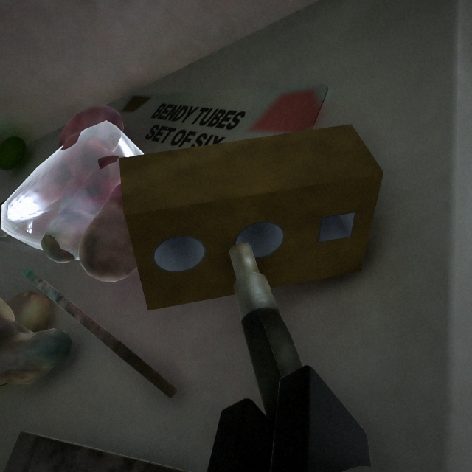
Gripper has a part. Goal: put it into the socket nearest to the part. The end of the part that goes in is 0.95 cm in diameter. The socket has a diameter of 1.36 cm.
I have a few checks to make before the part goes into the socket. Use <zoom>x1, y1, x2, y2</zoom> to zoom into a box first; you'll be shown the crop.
<zoom>150, 180, 340, 370</zoom>
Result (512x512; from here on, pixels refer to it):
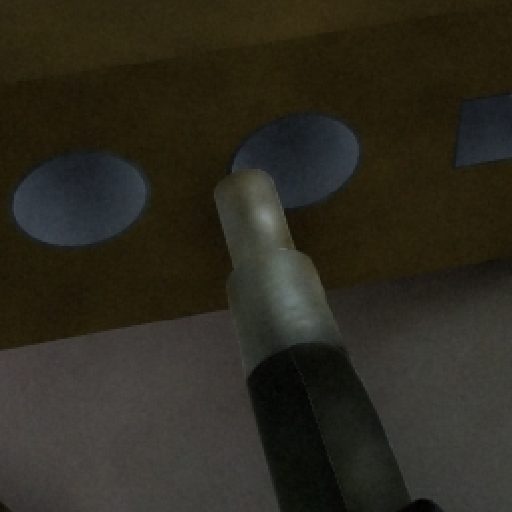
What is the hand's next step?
Tilt the part's tail end 4.0° nearer to the camera, pivoting on its leading end. Move the part 5.9 mm to the right and 4.1 mm further from the camera. Then guide it straight in.
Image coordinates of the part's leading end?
(242, 186)
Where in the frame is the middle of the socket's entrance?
(295, 163)
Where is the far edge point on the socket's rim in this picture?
(307, 204)
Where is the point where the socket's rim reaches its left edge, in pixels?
(233, 183)
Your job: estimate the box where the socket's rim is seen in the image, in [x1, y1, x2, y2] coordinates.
[231, 116, 358, 208]
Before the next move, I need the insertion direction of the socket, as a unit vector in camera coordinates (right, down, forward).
[-0.21, -0.69, 0.69]
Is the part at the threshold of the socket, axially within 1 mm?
No
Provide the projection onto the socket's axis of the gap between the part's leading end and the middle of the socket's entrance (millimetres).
4.4 mm
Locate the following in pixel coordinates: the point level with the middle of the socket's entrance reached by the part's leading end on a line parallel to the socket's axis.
(233, 155)
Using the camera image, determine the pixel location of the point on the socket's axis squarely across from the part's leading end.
(306, 194)
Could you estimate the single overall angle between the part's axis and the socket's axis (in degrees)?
4.1°
